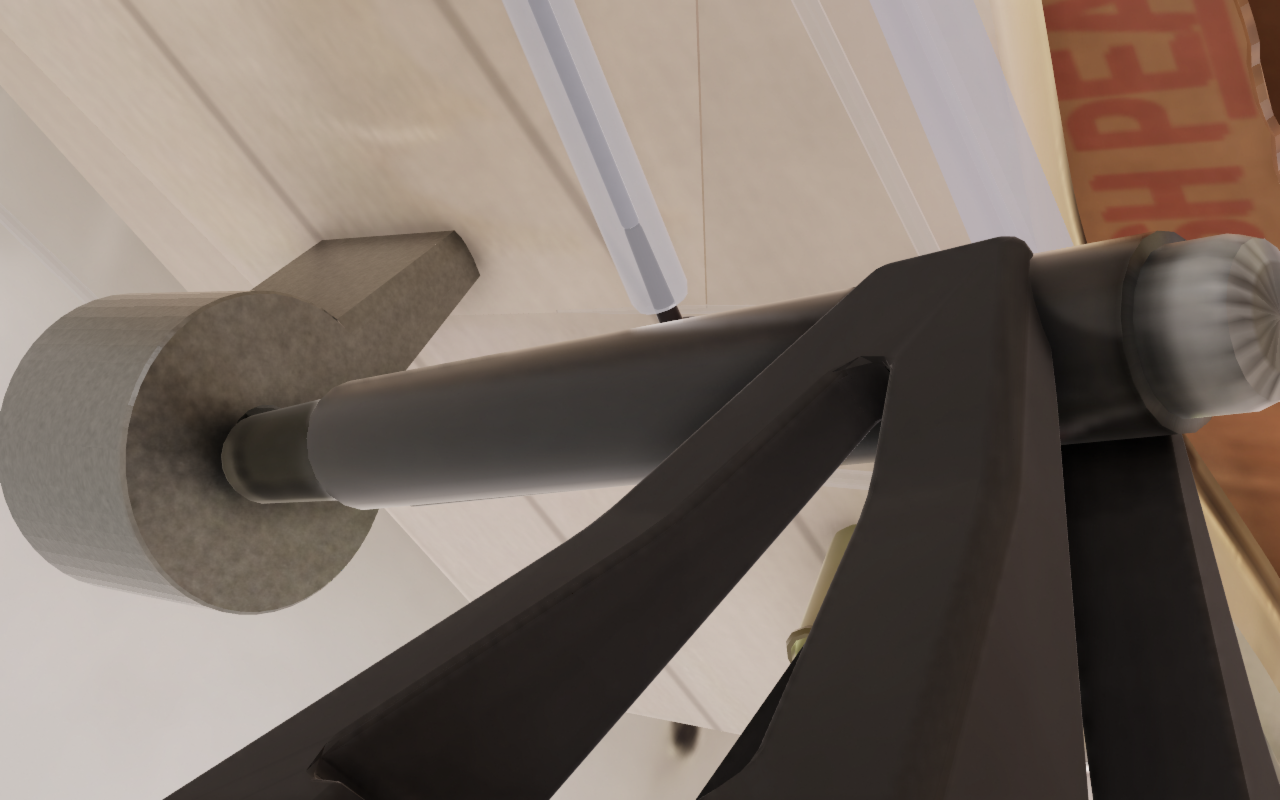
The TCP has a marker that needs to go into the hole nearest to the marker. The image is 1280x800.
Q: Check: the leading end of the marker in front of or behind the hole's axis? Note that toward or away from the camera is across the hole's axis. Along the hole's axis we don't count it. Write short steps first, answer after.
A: Leading end at (254, 460), hole at (268, 452)
Gap along the axis ≈ 1.5 mm
Pushed straight in, it lands at (248, 460)
Its miss has a component of 18.7 px toward the viewer
Scale that way ≈ 5.62 px/mm
Offset = 18.7 / 5.62 = 3.3 mm
So: In front
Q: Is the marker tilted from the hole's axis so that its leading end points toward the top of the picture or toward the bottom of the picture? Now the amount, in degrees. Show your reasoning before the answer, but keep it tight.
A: Leading end at (254, 460)
50 mm back along its center line: (438, 435)
If it were straight, that would be at (496, 483)
The difference has a component of 42.3 px toward the top of the picture
At about 8.13 px/mm, that's 42.3 / 8.13 = 5.2 mm
Its rear end leans asin(5.2 / 50) = 6° that way, so its leading end points toward the bottom of the picture
So: 6° down
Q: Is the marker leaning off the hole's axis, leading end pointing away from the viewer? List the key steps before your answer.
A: Leading end at (254, 460)
50 mm back along its center line: (438, 435)
If it were straight, that would be at (496, 483)
The difference has a component of 55.8 px toward the viewer
At about 5.88 px/mm, that's 55.8 / 5.88 = 9.5 mm
Its rear end leans asin(9.5 / 50) = 11° that way, so its leading end points away from the viewer
So: Yes
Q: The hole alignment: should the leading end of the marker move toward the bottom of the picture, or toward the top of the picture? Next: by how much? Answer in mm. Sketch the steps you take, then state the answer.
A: Leading end at (254, 460), hole at (268, 452)
Gap along the axis ≈ 1.5 mm
Pushed straight in, it lands at (248, 460)
Its miss has a component of 9.1 px toward the bottom of the picture
Scale that way ≈ 6.79 px/mm
Offset = 9.1 / 6.79 = 1.3 mm
So: 1.3 mm up
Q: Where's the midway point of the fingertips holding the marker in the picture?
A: (1021, 318)
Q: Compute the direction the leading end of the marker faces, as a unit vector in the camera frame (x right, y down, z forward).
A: [-0.64, 0.09, 0.77]
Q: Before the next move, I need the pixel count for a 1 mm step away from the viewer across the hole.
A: 5.6
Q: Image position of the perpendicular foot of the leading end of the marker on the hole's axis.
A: (274, 453)
